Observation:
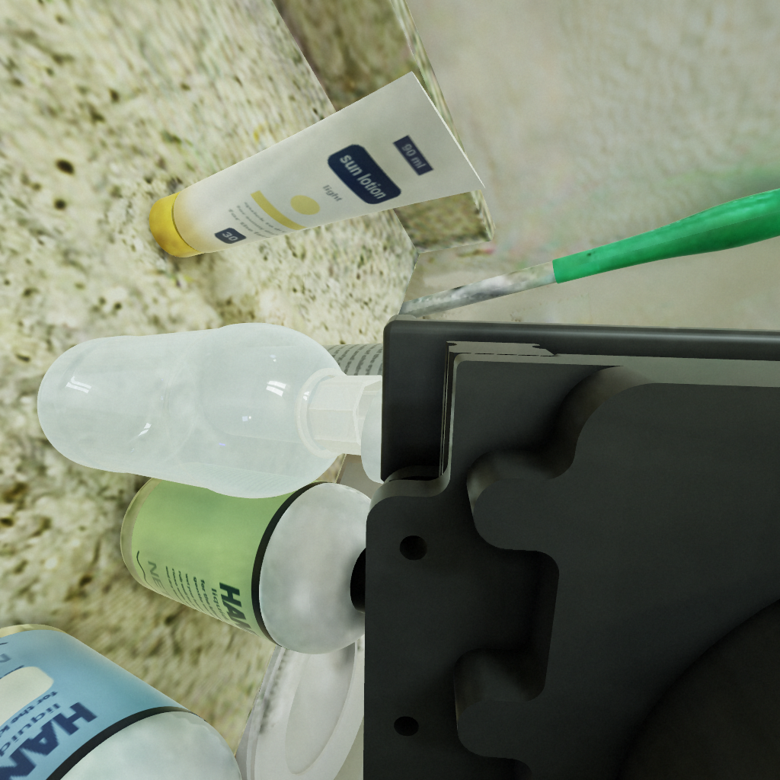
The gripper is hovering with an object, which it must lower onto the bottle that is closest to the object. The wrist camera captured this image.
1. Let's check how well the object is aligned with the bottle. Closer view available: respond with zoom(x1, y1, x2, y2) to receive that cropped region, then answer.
zoom(290, 330, 470, 510)
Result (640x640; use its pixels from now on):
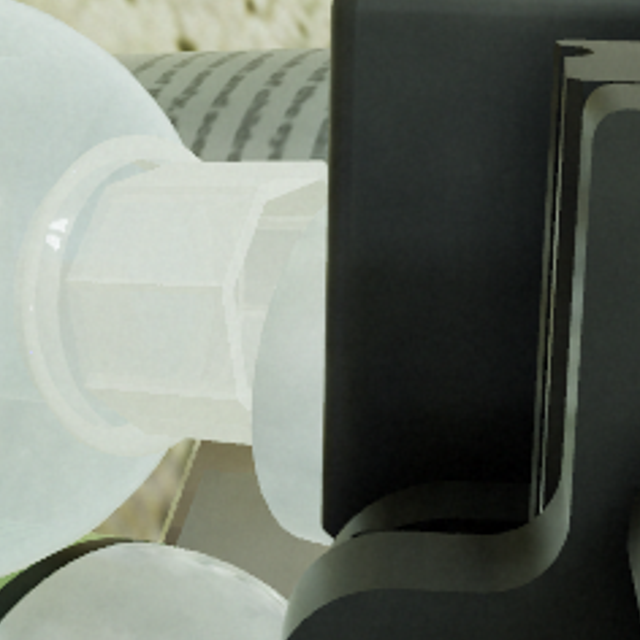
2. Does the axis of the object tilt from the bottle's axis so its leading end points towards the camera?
yes
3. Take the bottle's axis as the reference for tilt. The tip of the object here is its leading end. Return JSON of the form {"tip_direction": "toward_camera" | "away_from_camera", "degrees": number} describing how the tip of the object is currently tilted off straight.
{"tip_direction": "toward_camera", "degrees": 6.0}
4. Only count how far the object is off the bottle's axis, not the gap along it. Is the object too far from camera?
No
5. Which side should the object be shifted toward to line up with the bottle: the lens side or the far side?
the far side
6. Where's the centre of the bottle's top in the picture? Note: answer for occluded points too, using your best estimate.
(310, 303)
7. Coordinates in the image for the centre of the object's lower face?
(347, 359)
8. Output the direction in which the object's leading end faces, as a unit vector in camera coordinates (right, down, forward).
[-0.87, -0.14, 0.47]
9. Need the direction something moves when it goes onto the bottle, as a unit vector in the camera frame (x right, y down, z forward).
[-0.83, -0.01, 0.55]
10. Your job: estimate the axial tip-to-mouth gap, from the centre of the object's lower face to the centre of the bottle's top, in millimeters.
4 mm
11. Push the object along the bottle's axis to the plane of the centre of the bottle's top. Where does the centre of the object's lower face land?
(301, 356)
